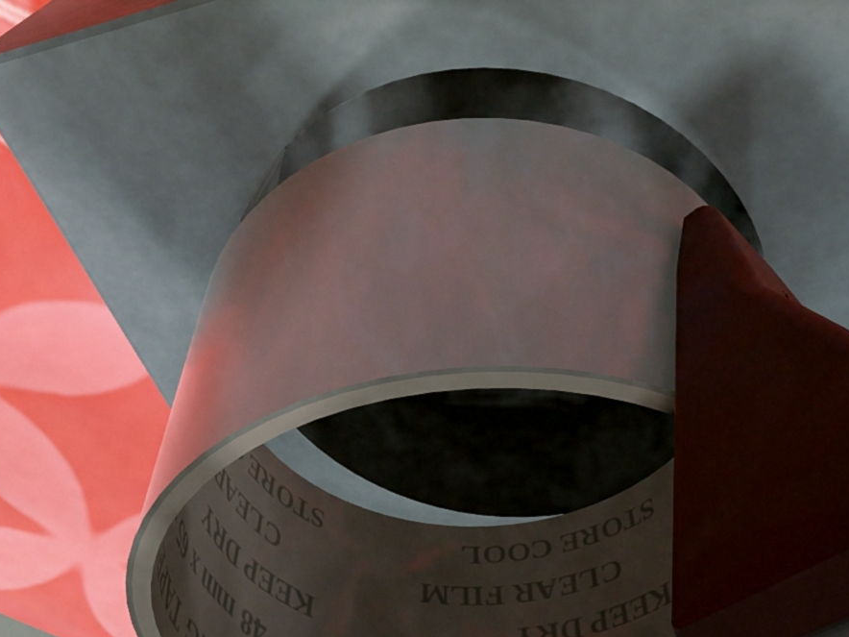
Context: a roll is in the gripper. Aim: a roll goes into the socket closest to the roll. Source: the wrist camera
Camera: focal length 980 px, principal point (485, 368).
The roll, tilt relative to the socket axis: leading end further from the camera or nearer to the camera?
Nearer
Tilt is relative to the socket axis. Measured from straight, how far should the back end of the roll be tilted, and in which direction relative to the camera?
4°, toward the camera
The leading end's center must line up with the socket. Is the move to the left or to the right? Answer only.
Right
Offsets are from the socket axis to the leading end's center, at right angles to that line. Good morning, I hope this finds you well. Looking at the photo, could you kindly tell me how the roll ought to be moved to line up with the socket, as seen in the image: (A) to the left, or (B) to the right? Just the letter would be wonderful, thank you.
B
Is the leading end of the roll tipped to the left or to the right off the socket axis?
Left
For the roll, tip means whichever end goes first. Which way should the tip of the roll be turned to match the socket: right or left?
Right
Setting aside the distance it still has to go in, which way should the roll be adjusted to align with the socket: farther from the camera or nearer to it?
Nearer
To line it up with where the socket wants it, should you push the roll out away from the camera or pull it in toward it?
Pull in
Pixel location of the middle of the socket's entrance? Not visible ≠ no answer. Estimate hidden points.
(495, 329)
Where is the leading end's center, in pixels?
(480, 366)
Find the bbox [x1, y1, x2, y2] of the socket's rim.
[231, 68, 770, 517]
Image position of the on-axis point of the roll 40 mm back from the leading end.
(488, 589)
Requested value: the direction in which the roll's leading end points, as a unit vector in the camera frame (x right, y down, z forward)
[-0.03, -0.68, 0.74]
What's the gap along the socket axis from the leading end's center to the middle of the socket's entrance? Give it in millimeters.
8.8 mm
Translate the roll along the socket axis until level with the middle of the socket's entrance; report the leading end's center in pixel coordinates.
(486, 332)
